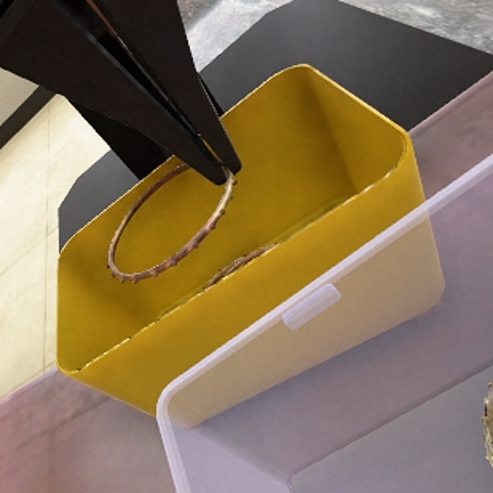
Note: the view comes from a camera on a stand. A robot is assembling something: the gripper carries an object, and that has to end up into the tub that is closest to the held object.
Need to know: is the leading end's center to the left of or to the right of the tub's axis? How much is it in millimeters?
Left, 4 mm
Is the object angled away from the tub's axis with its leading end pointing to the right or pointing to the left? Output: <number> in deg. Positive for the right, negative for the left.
1
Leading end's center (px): [168, 219]
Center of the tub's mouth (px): [181, 216]
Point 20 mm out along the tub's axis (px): [148, 178]
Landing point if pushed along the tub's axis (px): [172, 224]
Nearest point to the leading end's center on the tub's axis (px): [177, 211]
